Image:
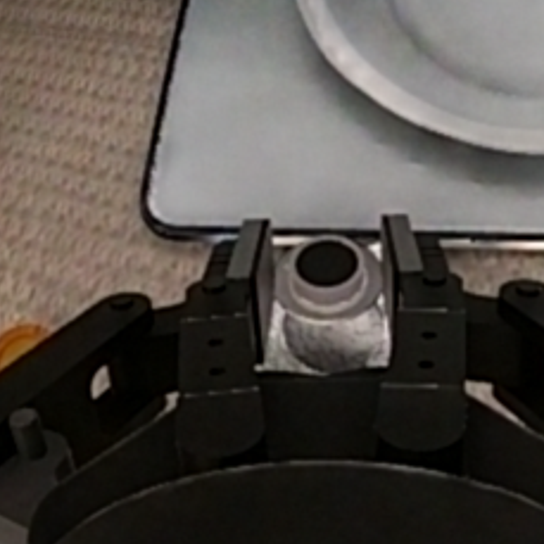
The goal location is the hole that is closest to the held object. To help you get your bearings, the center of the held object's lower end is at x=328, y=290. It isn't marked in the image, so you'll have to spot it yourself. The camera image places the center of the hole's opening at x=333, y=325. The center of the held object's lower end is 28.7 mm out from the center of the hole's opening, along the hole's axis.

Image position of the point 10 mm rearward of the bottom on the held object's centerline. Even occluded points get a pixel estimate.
x=326, y=264

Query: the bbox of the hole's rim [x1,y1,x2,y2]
[283, 279, 384, 373]

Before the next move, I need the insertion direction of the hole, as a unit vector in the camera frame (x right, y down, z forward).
[-0.01, 0.45, 0.89]

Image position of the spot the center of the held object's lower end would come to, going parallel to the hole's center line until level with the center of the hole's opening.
x=332, y=327

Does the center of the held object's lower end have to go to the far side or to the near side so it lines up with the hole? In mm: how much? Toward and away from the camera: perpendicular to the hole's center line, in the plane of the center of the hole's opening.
1 mm to the far side

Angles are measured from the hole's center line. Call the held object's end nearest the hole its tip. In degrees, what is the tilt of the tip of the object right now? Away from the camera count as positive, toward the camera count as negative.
-17°
